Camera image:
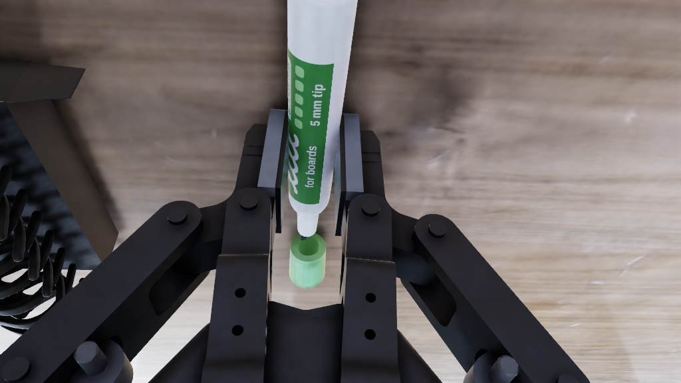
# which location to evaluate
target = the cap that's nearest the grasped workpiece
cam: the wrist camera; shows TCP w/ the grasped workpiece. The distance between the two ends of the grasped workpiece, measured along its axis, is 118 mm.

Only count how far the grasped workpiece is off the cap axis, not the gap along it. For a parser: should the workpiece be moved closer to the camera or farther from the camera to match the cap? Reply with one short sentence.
It should be moved closer to the camera.
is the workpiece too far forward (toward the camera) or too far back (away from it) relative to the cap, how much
too far back, 1.9 mm
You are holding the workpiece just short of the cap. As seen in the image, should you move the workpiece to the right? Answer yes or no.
Yes
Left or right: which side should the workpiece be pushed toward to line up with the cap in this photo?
right
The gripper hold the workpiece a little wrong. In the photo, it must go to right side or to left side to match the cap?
Right side
